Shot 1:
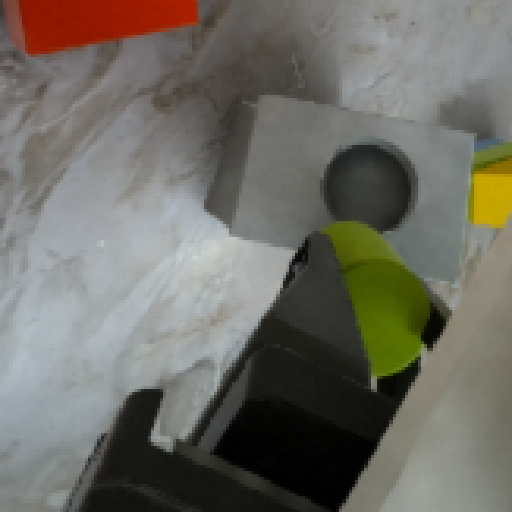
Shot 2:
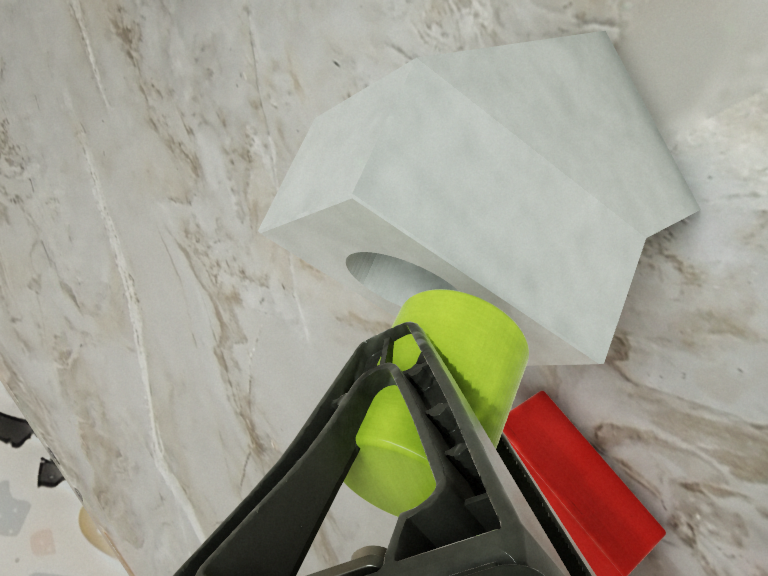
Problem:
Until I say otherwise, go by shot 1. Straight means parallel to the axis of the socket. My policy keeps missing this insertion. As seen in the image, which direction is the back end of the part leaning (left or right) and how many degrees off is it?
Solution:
Right, 7 degrees

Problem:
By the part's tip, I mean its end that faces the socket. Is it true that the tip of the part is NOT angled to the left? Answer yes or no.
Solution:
no

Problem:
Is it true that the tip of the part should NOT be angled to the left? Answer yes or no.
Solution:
yes

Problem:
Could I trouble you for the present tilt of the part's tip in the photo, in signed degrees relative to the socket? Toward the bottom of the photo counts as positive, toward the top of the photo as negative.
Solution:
-16°

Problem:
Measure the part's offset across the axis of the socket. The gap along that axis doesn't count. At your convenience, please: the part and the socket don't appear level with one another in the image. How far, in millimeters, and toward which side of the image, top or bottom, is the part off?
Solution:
Toward the bottom, 25 mm

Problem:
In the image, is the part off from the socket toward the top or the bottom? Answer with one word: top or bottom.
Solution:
bottom

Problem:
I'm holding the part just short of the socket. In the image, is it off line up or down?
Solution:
down

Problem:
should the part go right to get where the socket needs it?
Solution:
yes

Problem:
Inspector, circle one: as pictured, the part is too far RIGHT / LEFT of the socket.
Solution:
Left

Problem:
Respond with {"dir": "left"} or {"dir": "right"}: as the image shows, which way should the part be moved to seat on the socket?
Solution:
{"dir": "right"}
